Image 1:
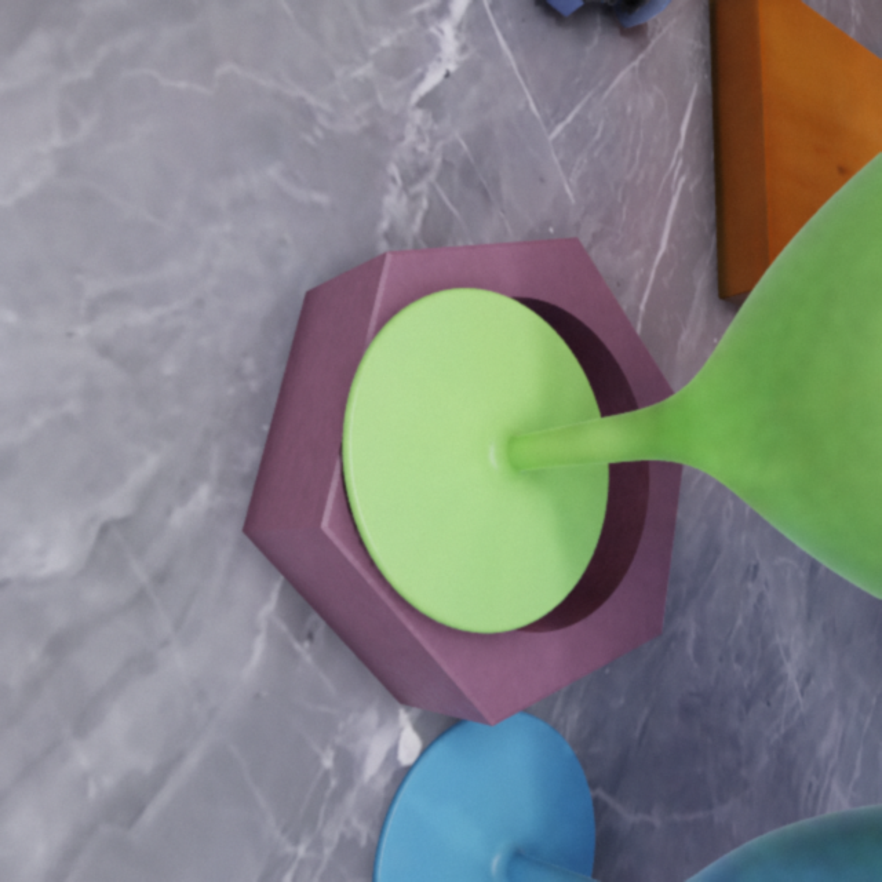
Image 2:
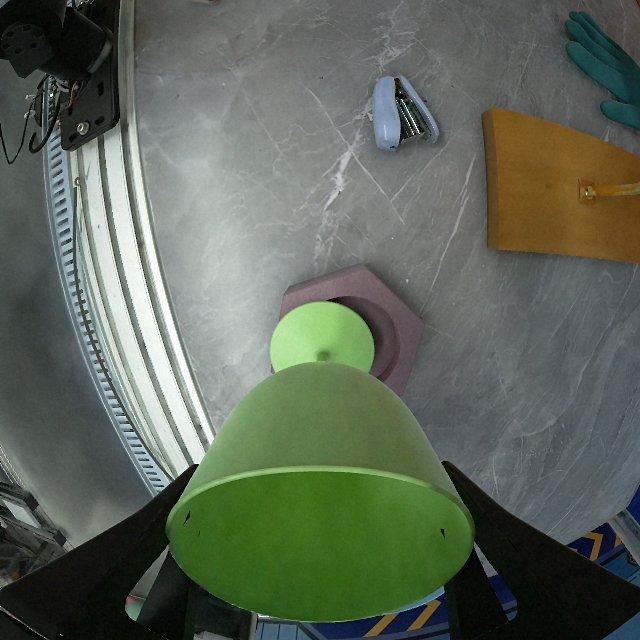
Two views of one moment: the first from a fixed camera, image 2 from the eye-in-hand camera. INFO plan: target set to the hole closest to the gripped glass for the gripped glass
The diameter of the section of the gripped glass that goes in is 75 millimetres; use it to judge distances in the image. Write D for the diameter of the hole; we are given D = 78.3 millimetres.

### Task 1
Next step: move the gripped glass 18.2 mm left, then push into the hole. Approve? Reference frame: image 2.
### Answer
Not yet. That move goes the wrong way. Move the gripped glass 18.2 mm right. Then guide it straight in.
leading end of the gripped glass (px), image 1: x=487, y=457
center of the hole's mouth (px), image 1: x=540, y=461
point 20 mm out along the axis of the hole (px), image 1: x=604, y=454
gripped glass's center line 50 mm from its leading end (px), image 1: x=676, y=430
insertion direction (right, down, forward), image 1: [-0.61, 0.10, 0.79]
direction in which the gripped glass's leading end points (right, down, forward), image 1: [-0.61, 0.11, 0.78]
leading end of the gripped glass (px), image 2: x=321, y=352
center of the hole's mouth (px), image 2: x=347, y=349
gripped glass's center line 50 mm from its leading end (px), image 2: x=321, y=384
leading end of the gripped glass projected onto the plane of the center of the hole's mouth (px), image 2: x=322, y=351
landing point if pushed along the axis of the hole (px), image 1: x=480, y=458

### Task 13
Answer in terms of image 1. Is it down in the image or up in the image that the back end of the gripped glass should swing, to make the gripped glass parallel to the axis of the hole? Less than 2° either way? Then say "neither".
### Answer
neither

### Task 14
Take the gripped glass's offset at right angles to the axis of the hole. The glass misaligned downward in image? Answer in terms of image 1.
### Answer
No

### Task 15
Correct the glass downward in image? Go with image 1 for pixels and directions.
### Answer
Yes
